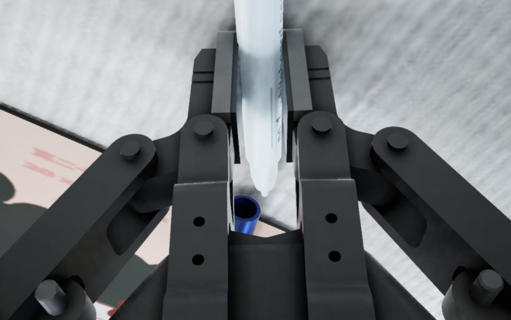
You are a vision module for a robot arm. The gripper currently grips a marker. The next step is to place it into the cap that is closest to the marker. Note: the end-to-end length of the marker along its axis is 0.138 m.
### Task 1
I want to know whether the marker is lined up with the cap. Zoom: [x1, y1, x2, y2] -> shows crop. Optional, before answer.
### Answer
[200, 130, 310, 240]
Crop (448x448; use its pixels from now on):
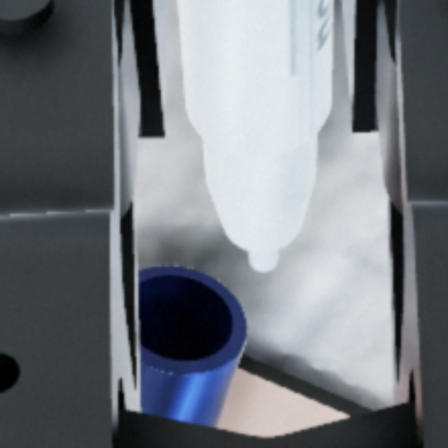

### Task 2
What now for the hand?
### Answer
Tilt the marker's back end 11° to the right and 11° further from the camera, pivoting on its leading end. Move the marker 7 mm to the left and 6 mm nearer to the camera. Then guide it straight in.

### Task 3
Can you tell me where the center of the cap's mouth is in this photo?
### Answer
(178, 317)

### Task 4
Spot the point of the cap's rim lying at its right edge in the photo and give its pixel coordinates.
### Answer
(232, 333)

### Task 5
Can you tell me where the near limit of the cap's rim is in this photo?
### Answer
(165, 358)

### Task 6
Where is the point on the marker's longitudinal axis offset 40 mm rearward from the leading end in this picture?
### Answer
(255, 4)

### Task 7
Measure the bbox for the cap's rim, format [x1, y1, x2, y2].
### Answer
[123, 274, 232, 361]

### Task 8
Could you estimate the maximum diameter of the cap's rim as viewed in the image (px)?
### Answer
112 px

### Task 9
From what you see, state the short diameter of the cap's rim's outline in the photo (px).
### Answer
83 px

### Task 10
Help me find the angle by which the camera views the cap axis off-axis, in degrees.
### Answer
42°

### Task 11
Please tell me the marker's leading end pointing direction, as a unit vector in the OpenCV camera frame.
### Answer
[0.03, 0.62, 0.79]

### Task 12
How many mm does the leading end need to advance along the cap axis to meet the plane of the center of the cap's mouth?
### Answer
6 mm

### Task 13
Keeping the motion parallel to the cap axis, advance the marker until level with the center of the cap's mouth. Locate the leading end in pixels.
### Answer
(251, 298)
